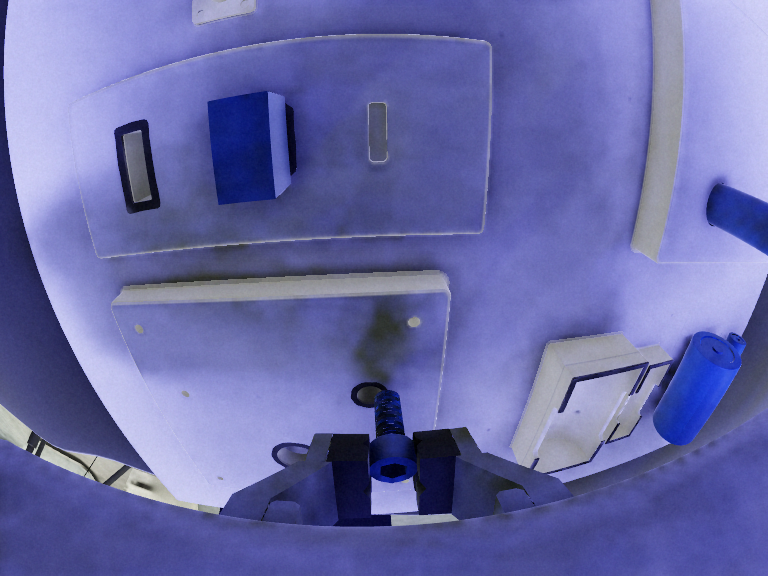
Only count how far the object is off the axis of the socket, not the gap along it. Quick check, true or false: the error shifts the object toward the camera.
True
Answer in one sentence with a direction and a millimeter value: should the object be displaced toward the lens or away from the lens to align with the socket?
It should be displaced 3.4 mm away from the lens.
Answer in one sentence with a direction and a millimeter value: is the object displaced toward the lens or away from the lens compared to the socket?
It is displaced 3.4 mm toward the lens.
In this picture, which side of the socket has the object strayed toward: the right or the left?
It has strayed toward the right.
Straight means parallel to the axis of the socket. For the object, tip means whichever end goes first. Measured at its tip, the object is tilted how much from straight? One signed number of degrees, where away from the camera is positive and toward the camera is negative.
+2°
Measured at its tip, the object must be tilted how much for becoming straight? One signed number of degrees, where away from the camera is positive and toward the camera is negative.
-2°
